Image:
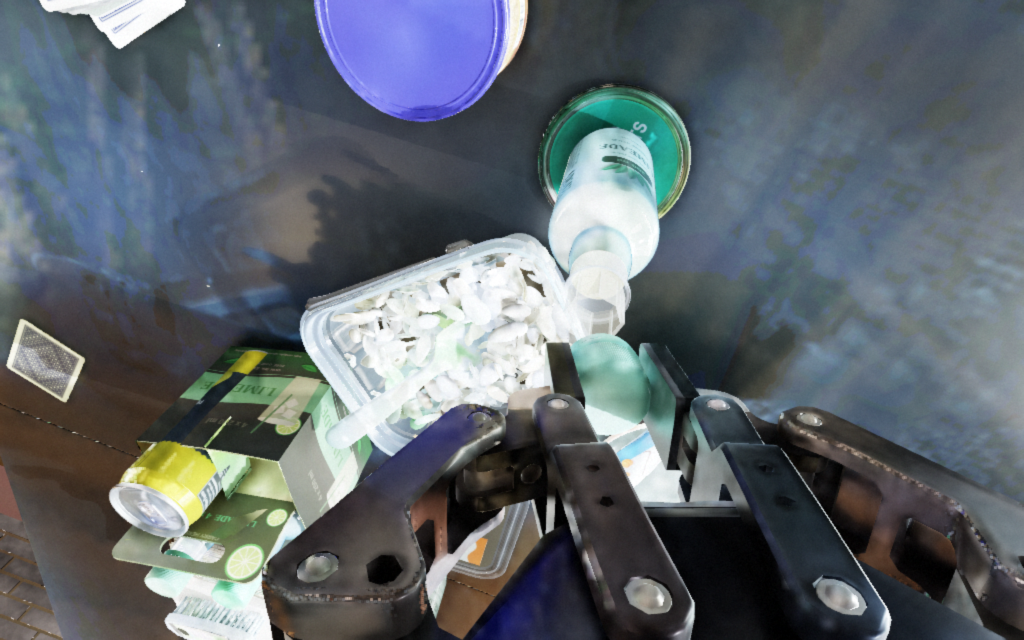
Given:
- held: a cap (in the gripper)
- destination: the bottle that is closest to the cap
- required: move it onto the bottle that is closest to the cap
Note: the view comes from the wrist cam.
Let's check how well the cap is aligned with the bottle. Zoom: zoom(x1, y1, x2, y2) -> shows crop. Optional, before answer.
zoom(470, 240, 690, 460)
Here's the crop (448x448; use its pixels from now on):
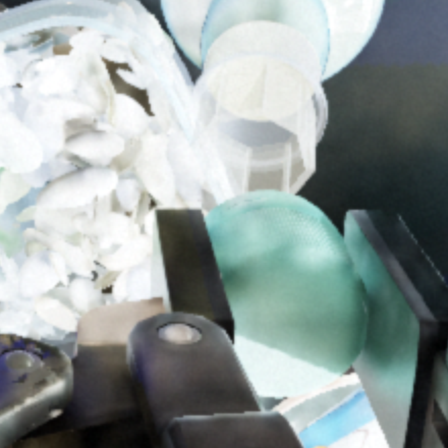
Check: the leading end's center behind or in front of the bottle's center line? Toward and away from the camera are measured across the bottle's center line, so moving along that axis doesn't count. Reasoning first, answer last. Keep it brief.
Leading end at (261, 261), bottle at (251, 160)
Gap along the axis ≈ 14.8 mm
Pushed straight on, it lands at (266, 207)
Its miss has a component of 45.2 px away from the viewer
Scale that way ≈ 4.84 px/mm
Offset = 45.2 / 4.84 = 9.3 mm
Final answer: behind
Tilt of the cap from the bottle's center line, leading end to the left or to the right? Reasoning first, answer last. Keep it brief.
Leading end at (261, 261)
20 mm back along its center line: (284, 323)
If it were straight, that would be at (254, 347)
The difference has a component of 27.4 px to the right
At about 7.02 px/mm, that's 27.4 / 7.02 = 3.9 mm
Its back end leans asin(3.9 / 20) = 11° that way, so its leading end points to the left
Final answer: left
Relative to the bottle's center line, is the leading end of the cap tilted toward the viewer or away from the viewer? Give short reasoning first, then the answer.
Leading end at (261, 261)
20 mm back along its center line: (284, 323)
If it were straight, that would be at (254, 347)
The difference has a component of 22.7 px toward the viewer
At about 5.13 px/mm, that's 22.7 / 5.13 = 4.4 mm
Its back end leans asin(4.4 / 20) = 13° that way, so its leading end points away from the viewer
Final answer: away
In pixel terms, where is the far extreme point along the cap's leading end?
(258, 329)
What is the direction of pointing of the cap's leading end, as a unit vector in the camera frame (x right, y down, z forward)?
[-0.01, -0.37, 0.93]
